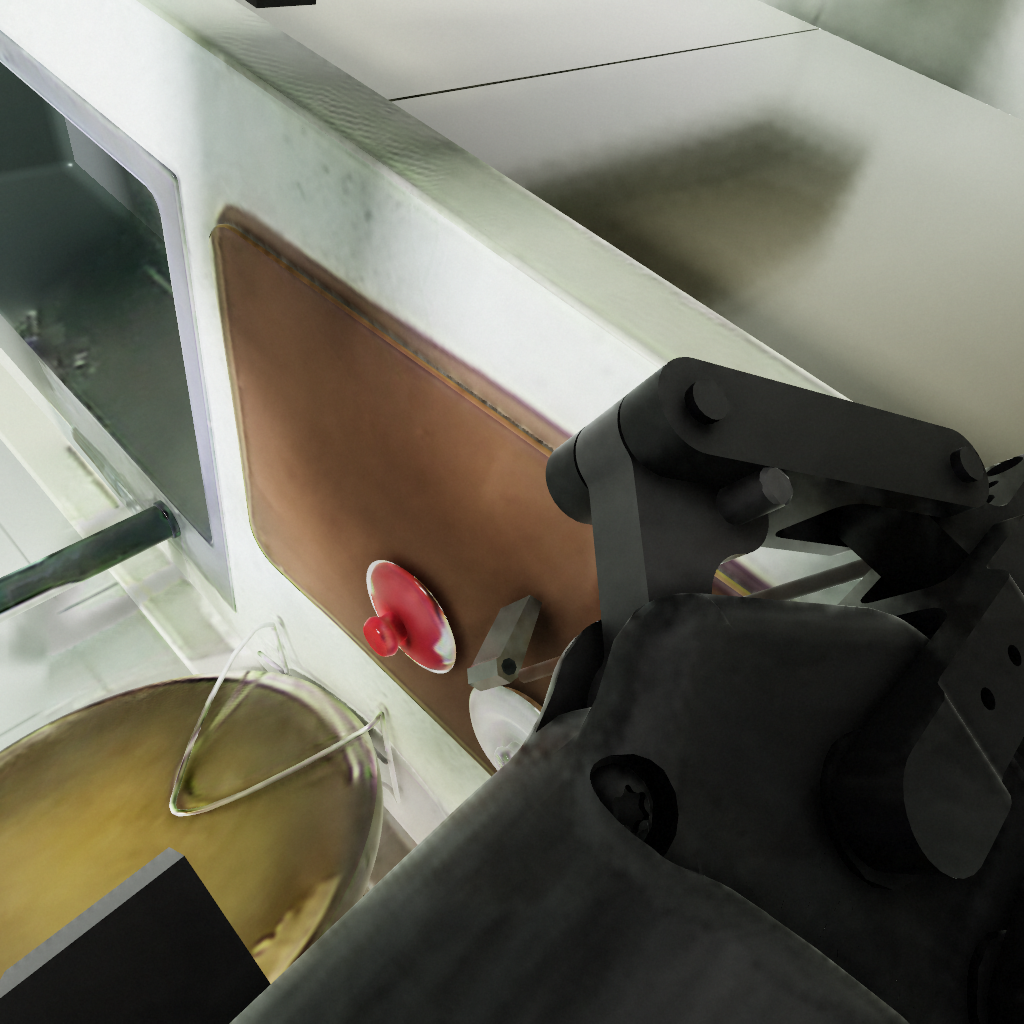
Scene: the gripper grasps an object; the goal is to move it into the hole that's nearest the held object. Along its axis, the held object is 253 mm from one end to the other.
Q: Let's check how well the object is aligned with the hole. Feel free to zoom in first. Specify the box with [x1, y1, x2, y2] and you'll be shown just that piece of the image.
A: [450, 610, 550, 710]
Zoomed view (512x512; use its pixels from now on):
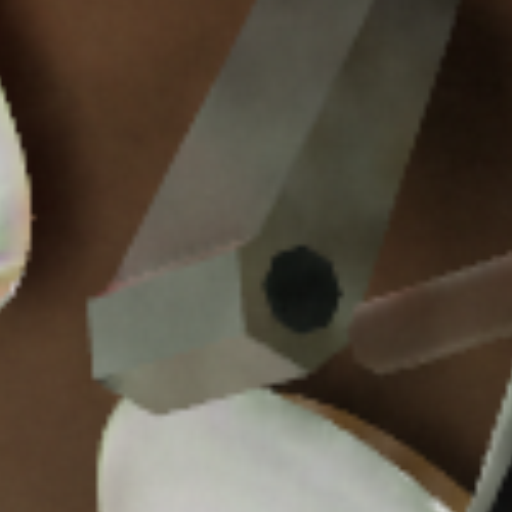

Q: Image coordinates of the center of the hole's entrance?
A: [302, 290]

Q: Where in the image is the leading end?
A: [369, 339]

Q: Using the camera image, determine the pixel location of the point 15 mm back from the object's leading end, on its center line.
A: [459, 311]

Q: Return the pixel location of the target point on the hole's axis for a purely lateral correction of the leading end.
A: [397, 259]

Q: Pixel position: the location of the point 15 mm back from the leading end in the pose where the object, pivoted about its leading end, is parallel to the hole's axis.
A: [461, 313]

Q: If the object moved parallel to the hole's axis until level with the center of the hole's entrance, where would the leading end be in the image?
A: [274, 367]

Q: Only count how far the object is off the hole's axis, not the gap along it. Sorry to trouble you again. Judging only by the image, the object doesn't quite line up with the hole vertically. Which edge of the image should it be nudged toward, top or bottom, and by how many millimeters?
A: Top, 5.6 mm

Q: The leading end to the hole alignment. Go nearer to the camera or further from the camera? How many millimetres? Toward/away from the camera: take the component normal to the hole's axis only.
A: 4.9 mm further

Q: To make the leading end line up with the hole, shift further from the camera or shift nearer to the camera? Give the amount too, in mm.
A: 4.9 mm further
